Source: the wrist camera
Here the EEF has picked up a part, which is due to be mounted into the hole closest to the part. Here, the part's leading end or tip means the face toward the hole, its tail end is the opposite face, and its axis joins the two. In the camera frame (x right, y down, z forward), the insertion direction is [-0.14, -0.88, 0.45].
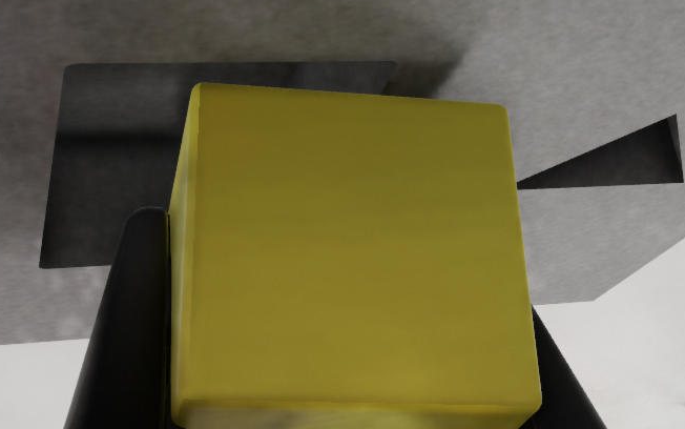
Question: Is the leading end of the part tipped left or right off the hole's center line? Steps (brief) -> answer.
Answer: Leading end at (302, 221)
20 mm back along its center line: (305, 404)
If it were straight, that would be at (324, 408)
The difference has a component of 19.5 px left
At about 9.84 px/mm, that's 19.5 / 9.84 = 2.0 mm
Its tail end leans asin(2.0 / 20) = 6° that way, so its leading end points right
So: right
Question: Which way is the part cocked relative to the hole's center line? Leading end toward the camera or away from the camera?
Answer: away
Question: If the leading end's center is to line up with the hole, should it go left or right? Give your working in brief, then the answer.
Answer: Leading end at (302, 221), hole at (193, 180)
Gap along the axis ≈ 5.4 mm
Pushed straight in, it lands at (297, 175)
Its miss has a component of 103.7 px right
Scale that way ≈ 9.1 px/mm
Offset = 103.7 / 9.1 = 11.4 mm
So: left
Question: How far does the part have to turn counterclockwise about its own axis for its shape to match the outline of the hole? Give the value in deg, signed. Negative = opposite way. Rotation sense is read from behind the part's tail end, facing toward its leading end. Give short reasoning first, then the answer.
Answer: Across its leading end, its midline runs from (166, 215) to (432, 228)
Matched to the hole, that would run from (166, 212) to (431, 230)
So it's rolled about 2° counterclockwise
So: -2
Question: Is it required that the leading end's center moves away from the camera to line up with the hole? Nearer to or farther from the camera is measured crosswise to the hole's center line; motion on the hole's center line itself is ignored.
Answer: no
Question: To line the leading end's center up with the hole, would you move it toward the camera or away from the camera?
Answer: toward
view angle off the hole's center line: 70°
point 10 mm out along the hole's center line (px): (200, 269)
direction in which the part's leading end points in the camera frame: [-0.05, -0.82, 0.56]
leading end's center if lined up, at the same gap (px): (197, 227)
